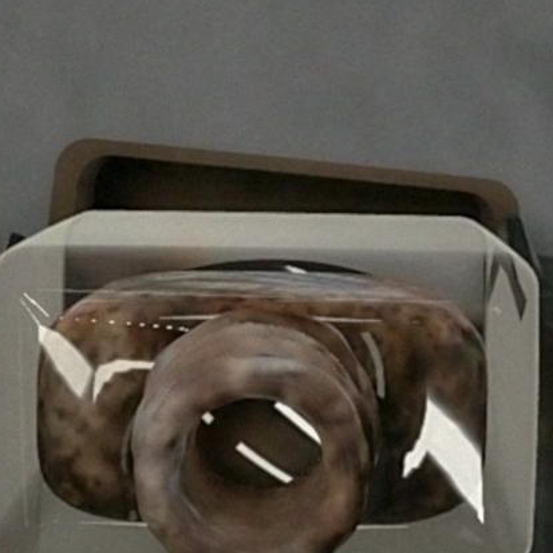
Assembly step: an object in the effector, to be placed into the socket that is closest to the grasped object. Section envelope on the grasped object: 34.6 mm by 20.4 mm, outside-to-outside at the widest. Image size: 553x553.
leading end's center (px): (275, 334)
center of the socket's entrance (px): (277, 301)
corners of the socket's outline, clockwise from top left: (79, 151), (499, 194), (472, 451), (53, 410)
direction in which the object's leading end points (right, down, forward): [-0.02, -0.05, 1.00]
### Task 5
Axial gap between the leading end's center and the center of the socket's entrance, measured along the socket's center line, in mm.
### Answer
Hard to tell from nearly end-on: roughly 0 to 12 mm. A side view would settle it.
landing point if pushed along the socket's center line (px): (278, 321)
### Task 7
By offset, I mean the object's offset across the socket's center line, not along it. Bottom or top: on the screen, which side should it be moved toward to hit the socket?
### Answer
top
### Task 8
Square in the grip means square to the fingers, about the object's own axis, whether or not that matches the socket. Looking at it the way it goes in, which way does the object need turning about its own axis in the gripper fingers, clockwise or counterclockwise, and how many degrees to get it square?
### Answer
2° counterclockwise
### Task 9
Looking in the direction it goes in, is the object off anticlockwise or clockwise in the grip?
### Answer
clockwise
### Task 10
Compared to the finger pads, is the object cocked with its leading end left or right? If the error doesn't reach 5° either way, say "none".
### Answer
none
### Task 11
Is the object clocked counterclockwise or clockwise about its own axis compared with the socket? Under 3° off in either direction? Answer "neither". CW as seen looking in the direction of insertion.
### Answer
counterclockwise
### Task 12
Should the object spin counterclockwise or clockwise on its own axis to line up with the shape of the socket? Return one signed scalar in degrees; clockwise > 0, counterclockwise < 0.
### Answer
5
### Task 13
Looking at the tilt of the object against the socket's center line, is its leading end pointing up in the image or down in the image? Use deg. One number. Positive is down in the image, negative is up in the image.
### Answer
-2
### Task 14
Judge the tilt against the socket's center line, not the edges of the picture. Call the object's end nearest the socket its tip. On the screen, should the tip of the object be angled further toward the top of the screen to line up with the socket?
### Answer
No
